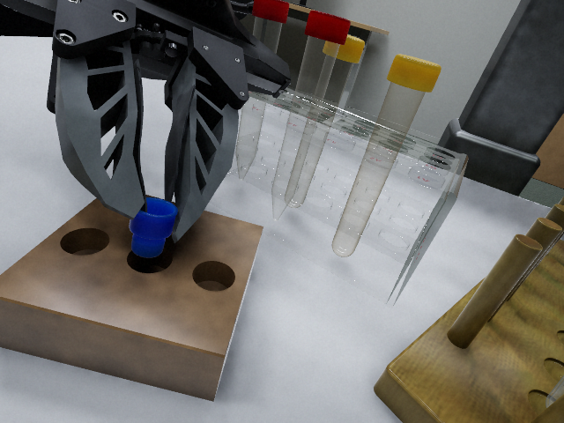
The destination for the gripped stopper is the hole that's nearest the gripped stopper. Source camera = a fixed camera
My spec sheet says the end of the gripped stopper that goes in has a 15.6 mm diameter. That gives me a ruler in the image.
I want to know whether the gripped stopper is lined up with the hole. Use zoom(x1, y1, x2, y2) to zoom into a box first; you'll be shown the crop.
zoom(80, 170, 190, 280)
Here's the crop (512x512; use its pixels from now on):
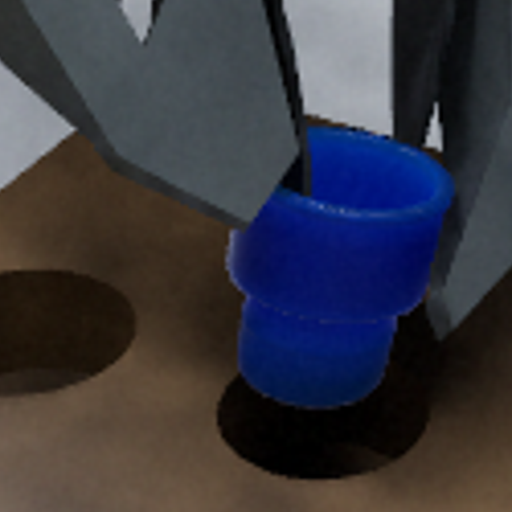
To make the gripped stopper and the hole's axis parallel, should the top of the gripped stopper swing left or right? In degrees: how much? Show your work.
Leading end at (308, 376)
10 mm back along its center line: (329, 273)
If it were straight, that would be at (312, 282)
The difference has a component of 15.9 px right
At about 13.12 px/mm, that's 15.9 / 13.12 = 1.2 mm
Its top leans asin(1.2 / 10) = 7° that way, so its leading end points left
Answer: 7° left
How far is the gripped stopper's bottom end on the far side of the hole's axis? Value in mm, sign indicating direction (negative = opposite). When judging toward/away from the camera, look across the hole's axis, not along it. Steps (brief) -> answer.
Leading end at (308, 376), hole at (325, 409)
Gap along the axis ≈ 4.6 mm
Pushed straight in, it lands at (307, 417)
Its miss has a component of 7.5 px towards the camera
Scale that way ≈ 7.83 px/mm
Offset = 7.5 / 7.83 = 1.0 mm
Answer: -1.0
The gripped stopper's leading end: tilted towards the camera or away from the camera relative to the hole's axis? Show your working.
If it were straight, the gripped stopper would be seen about 49° from end-on
It's seen about 58° from end-on
Its top leans 58 - 49 = 9° away from the camera, so its leading end points towards the camera
Answer: towards
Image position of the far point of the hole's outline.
(328, 345)
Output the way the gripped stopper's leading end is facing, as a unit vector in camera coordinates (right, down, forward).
[-0.30, 0.89, 0.34]
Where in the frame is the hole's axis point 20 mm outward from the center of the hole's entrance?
(334, 222)
